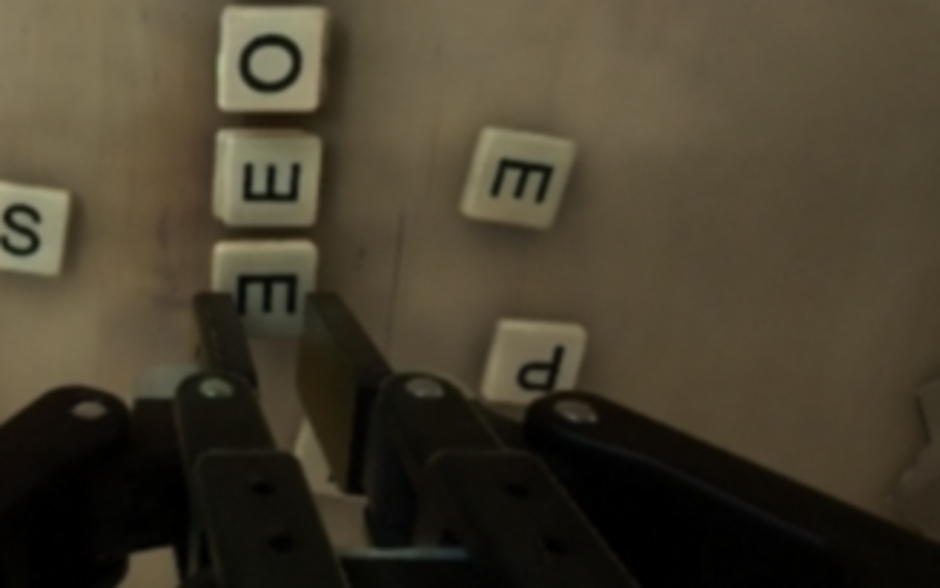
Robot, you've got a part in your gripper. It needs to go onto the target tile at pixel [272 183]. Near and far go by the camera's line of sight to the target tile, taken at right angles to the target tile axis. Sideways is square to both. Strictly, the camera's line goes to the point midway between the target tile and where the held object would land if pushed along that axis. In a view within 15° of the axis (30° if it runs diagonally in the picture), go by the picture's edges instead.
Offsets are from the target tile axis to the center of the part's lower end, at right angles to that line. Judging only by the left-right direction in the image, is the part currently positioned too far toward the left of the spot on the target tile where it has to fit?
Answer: Yes
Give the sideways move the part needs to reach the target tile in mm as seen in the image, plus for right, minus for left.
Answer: +12.0 mm
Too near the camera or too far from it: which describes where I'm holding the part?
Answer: Too far from it.
